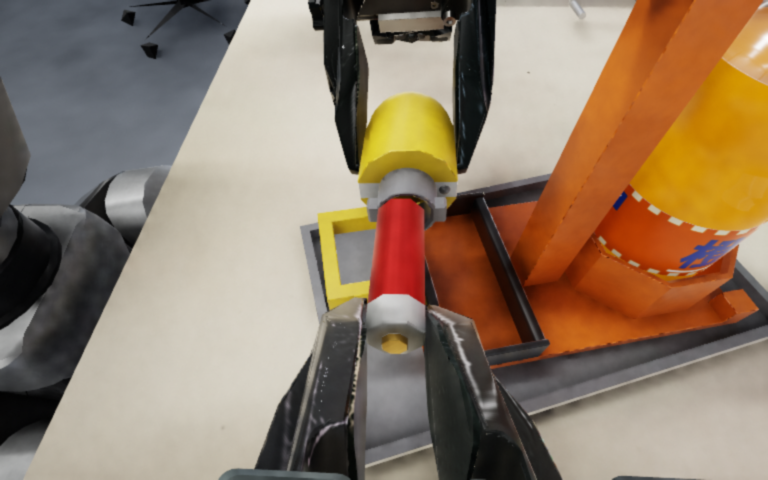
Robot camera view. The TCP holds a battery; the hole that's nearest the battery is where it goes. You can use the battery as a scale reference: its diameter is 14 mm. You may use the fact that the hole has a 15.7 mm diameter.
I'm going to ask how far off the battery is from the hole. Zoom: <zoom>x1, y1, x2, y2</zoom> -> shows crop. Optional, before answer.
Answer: <zoom>230, 80, 530, 380</zoom>
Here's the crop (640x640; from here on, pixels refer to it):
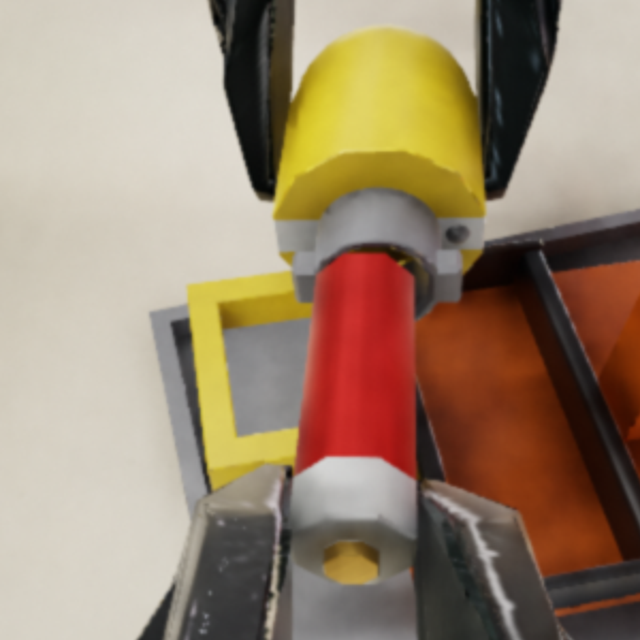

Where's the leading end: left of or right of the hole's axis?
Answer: left

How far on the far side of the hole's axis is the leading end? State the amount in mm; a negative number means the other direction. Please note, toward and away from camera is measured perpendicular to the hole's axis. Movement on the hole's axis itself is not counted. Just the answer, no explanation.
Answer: -5.0

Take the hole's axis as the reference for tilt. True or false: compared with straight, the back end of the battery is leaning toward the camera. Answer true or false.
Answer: true

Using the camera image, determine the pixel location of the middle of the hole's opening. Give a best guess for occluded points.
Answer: (376, 288)

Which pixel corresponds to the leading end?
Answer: (365, 287)

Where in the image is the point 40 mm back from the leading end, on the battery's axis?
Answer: (353, 523)

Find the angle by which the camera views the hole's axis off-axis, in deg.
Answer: 46 deg

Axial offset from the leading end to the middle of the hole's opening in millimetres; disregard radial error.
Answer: 4.6 mm

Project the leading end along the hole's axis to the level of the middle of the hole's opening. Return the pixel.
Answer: (366, 264)

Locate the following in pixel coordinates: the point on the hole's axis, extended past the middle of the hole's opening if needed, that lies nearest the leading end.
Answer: (375, 310)
